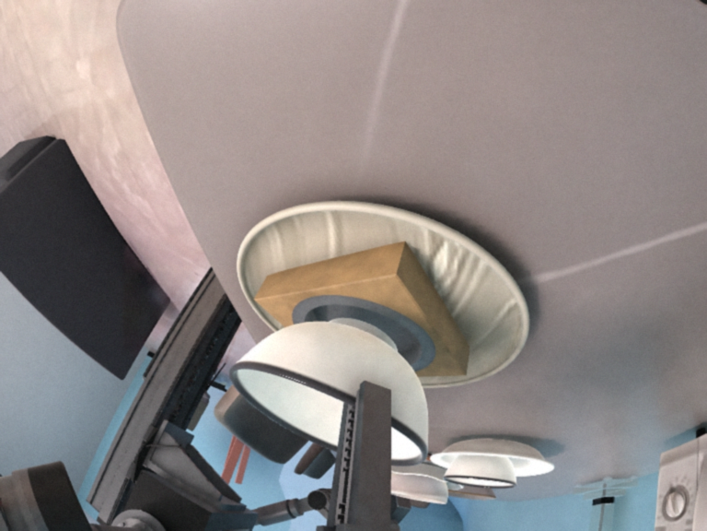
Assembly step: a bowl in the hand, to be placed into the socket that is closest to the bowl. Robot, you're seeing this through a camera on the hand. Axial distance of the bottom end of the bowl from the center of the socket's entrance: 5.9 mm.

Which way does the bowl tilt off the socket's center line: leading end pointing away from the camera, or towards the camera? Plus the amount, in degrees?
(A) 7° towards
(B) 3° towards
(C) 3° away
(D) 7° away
C
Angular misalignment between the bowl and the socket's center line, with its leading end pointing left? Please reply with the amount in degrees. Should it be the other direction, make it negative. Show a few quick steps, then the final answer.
Leading end at [361, 341]
50 mm back along its center line: [328, 412]
If it were straight, that would be at [335, 416]
The difference has a component of 7.9 px left
At about 1.81 px/mm, that's 7.9 / 1.81 = 4.4 mm
Its rear end leans asin(4.4 / 50) = 5° that way, so its leading end points right
Answer: -5
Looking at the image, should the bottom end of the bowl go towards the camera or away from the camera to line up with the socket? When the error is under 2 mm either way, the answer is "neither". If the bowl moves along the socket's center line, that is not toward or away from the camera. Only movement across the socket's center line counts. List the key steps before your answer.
Leading end at [361, 341], socket at [361, 341]
Gap along the axis ≈ 5.9 mm
Pushed straight in, it lands at [363, 333]
Its miss has a component of 7.5 px towards the camera
Scale that way ≈ 0.7 px/mm
Offset = 7.5 / 0.7 = 10.7 mm
Answer: Away
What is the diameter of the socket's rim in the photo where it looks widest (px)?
122 px
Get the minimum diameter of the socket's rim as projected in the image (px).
55 px
